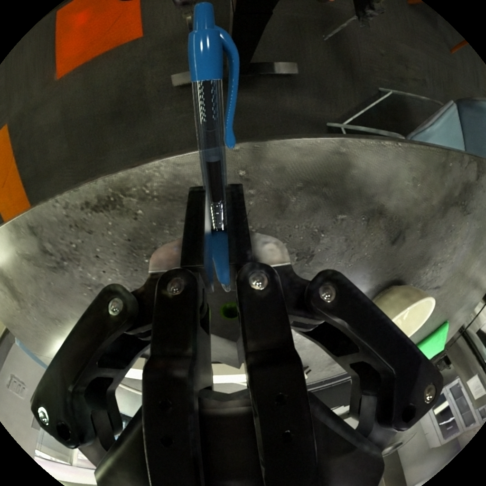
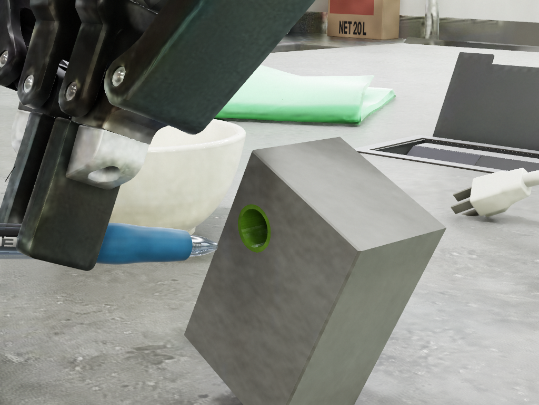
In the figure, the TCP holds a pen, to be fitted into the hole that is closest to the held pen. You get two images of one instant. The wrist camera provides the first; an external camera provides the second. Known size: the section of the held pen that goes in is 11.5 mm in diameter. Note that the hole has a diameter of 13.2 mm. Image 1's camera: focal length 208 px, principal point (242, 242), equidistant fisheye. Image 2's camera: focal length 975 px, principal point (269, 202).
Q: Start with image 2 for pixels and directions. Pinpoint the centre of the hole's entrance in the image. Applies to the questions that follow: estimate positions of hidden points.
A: (254, 228)
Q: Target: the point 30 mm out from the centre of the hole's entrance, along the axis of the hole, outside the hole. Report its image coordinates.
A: (182, 244)
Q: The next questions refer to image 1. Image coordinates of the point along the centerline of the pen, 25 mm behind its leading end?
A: (224, 265)
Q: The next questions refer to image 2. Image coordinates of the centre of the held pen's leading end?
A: (214, 245)
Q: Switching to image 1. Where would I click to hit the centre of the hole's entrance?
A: (231, 310)
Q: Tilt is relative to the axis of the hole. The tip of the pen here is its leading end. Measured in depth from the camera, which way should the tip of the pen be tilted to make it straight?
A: Toward the camera
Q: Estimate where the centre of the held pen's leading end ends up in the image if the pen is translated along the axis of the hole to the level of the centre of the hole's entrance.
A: (230, 307)
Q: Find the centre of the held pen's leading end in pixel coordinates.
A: (227, 290)
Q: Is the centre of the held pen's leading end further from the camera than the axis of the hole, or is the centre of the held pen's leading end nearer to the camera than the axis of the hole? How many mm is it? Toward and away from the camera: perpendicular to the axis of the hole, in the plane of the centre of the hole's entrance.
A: 2.6 mm further
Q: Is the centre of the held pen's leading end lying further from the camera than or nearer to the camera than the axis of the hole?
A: Further
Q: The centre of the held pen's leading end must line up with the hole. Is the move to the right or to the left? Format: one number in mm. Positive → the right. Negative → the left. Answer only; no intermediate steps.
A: 0.7
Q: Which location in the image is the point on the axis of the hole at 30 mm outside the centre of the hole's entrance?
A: (227, 278)
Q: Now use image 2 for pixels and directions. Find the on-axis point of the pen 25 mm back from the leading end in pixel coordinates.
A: (152, 244)
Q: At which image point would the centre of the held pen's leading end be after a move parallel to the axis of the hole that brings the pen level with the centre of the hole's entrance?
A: (255, 236)
